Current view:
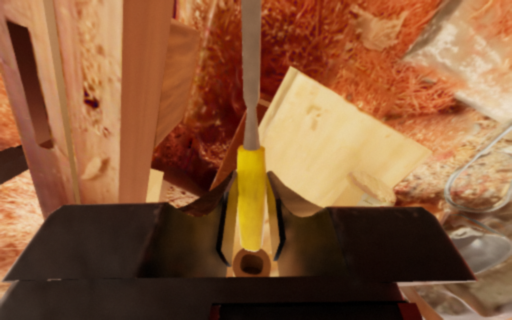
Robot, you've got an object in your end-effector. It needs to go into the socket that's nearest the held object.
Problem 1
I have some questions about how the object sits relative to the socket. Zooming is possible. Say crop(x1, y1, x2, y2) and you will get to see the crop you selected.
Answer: crop(200, 180, 320, 300)
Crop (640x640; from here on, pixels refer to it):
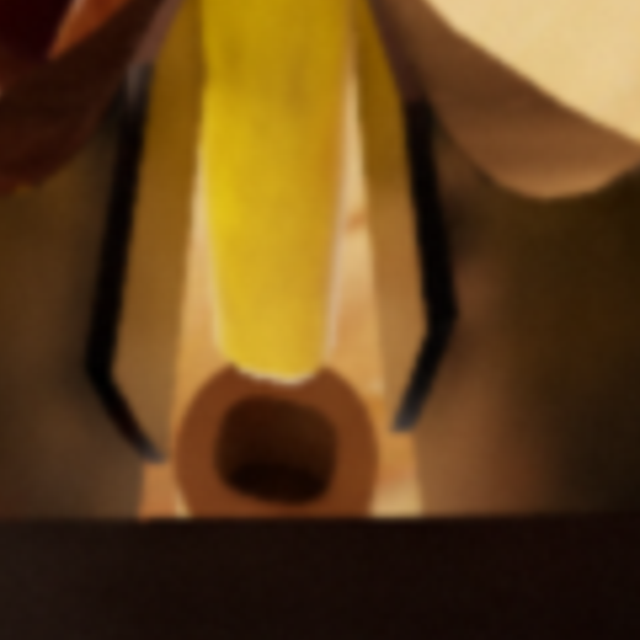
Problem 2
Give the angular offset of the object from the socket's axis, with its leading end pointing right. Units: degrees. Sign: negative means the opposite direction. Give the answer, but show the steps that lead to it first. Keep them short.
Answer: Leading end at (275, 349)
50 mm back along its center line: (275, 160)
If it were straight, that would be at (276, 178)
The difference has a component of 1.2 px left
At about 5.91 px/mm, that's 1.2 / 5.91 = 0.2 mm
Its rear end leans asin(0.2 / 50) = 0° that way
Answer: 0
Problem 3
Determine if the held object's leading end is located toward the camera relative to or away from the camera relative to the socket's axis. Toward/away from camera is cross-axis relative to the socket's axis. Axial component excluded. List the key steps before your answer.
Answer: Leading end at (275, 349), socket at (276, 448)
Gap along the axis ≈ 32.5 mm
Pushed straight in, it lands at (275, 436)
Its miss has a component of 11.8 px away from the camera
Scale that way ≈ 4.83 px/mm
Offset = 11.8 / 4.83 = 2.4 mm
Answer: away
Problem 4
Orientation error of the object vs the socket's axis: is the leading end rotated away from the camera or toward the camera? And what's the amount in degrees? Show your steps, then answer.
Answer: Leading end at (275, 349)
50 mm back along its center line: (275, 160)
If it were straight, that would be at (276, 178)
The difference has a component of 18.6 px away from the camera
At about 4.67 px/mm, that's 18.6 / 4.67 = 4.0 mm
Its rear end leans asin(4.0 / 50) = 5° that way, so its leading end points toward the camera
Answer: toward, 5°
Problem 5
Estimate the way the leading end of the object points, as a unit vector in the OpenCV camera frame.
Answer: [-0.01, 0.88, 0.48]
